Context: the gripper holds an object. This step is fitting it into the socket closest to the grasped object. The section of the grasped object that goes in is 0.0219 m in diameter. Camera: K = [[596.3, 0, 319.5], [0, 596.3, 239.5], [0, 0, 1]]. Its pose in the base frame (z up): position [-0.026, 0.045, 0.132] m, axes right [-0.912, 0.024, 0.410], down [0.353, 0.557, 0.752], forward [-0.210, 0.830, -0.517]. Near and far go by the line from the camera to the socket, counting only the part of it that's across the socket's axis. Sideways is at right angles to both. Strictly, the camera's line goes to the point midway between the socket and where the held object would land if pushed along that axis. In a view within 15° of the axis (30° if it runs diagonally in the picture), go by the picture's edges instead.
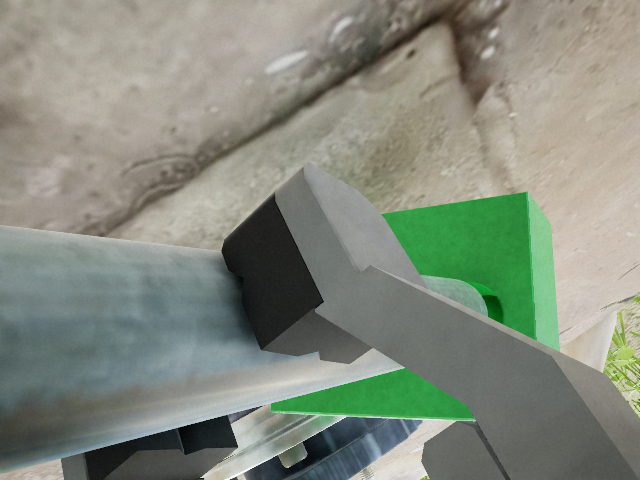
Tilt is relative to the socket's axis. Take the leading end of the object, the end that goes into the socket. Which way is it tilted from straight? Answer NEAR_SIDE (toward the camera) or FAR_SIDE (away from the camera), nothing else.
FAR_SIDE

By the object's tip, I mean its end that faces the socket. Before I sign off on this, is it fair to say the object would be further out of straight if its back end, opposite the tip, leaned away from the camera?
No

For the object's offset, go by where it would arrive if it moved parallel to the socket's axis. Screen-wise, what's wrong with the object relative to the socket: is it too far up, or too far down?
It's too far down on the screen.

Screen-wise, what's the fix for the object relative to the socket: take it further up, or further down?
Take it further up on the screen.

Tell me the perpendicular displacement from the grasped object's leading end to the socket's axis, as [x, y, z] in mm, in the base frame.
[-0.7, -0.5, -1.7]

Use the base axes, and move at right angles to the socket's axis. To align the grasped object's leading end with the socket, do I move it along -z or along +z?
-z

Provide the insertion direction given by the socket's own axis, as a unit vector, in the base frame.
[-0.55, 0.84, 0.00]

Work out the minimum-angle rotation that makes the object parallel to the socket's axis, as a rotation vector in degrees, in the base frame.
[9, 6, -4]

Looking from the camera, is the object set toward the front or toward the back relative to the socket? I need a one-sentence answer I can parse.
It is set toward the front.

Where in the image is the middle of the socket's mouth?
(466, 317)

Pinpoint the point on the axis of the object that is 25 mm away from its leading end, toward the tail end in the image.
(422, 317)

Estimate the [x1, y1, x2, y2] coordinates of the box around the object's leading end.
[416, 279, 488, 352]

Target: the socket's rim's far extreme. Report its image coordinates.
(435, 302)

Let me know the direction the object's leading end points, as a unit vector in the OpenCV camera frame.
[0.48, 0.09, 0.87]

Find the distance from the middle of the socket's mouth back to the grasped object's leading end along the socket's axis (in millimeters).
14

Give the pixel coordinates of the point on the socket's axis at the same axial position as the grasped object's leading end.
(450, 309)

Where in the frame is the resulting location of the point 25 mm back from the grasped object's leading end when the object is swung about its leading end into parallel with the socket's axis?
(418, 299)

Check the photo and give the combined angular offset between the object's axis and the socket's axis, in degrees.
11
